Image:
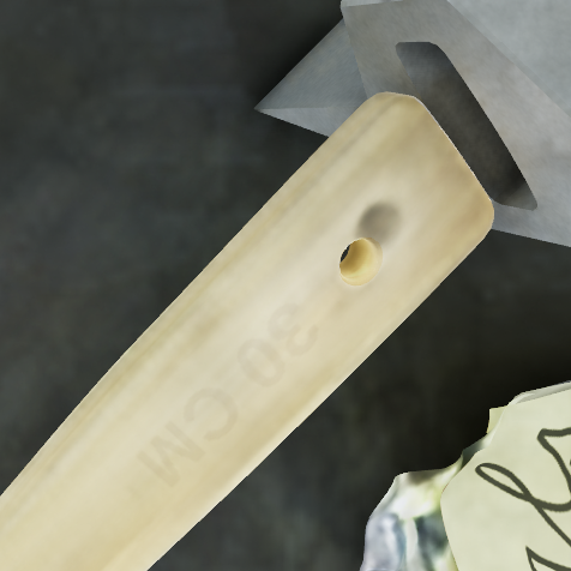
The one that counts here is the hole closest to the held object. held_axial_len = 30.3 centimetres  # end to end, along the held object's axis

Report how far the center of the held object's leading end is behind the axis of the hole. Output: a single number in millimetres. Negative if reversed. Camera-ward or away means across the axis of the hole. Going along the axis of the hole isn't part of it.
1.5
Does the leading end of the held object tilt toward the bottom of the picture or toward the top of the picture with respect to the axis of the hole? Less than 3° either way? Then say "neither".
neither
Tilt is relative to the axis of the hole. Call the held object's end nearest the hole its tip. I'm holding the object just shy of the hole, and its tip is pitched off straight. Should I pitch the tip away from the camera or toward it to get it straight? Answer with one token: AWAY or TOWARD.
AWAY
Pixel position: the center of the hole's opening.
[466, 128]
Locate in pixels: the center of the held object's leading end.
[446, 148]
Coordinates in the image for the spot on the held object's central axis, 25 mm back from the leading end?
[314, 282]
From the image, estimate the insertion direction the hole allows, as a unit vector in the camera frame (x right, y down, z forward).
[0.71, -0.70, -0.04]
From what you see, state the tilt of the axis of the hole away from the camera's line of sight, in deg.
67
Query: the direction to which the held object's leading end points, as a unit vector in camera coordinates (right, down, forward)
[0.70, -0.71, -0.11]
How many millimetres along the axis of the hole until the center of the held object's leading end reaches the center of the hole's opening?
3.1 mm
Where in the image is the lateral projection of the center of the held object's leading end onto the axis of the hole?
[450, 145]
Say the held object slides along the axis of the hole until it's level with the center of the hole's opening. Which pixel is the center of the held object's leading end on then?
[463, 131]
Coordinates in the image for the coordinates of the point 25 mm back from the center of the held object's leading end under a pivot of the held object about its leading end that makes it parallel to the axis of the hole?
[315, 278]
